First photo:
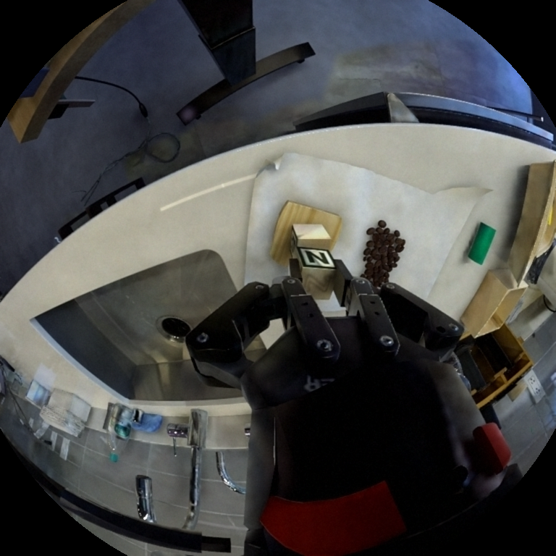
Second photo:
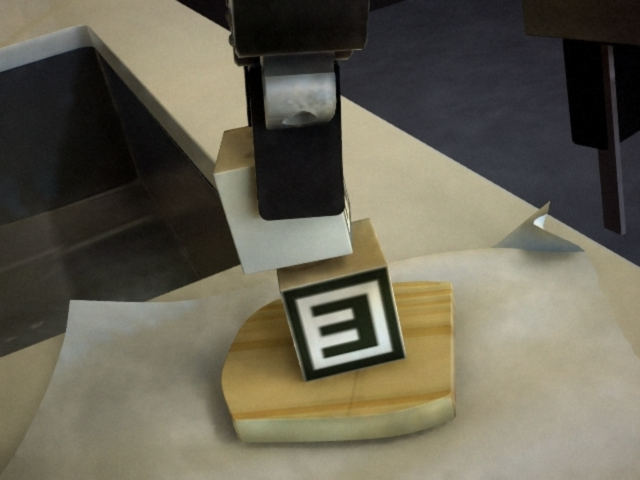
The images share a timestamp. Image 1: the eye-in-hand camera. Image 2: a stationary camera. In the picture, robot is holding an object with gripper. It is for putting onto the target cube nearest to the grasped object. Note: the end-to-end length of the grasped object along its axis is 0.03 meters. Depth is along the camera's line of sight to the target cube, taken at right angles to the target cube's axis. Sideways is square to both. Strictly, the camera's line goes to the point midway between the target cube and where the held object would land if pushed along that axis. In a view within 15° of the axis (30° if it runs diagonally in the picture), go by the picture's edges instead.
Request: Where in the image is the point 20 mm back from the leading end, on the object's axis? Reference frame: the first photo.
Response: (313, 276)

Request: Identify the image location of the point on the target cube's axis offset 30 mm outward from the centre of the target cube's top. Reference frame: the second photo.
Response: (302, 152)

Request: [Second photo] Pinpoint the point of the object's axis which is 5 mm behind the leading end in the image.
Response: (295, 223)

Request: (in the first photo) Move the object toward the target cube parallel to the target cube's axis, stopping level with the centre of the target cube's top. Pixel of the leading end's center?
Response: (307, 260)

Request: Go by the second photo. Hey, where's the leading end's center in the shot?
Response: (299, 238)

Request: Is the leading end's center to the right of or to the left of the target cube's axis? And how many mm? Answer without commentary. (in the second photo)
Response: 6.4 mm left

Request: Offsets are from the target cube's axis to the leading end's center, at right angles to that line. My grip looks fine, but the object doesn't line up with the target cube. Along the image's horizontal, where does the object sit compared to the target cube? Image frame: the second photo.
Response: To the left of it.

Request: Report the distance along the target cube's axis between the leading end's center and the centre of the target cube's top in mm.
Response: 4.0 mm

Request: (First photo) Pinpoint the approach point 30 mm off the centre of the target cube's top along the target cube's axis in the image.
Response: (321, 274)

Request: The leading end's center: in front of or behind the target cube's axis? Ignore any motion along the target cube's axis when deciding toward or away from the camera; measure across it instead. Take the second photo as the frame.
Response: Behind

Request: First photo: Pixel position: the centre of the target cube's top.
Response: (312, 253)

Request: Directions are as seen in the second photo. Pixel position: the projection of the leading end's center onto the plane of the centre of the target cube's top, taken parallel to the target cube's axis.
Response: (302, 250)

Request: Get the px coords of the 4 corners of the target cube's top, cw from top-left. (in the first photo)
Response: (297, 238), (331, 238), (326, 267), (294, 268)

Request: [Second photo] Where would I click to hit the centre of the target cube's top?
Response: (326, 251)

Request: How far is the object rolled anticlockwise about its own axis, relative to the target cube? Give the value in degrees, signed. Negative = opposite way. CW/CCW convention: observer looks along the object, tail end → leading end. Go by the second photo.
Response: -6.4

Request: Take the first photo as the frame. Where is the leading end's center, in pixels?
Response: (308, 262)

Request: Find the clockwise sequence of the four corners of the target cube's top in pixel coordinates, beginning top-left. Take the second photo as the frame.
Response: (271, 240), (370, 216), (388, 264), (278, 291)
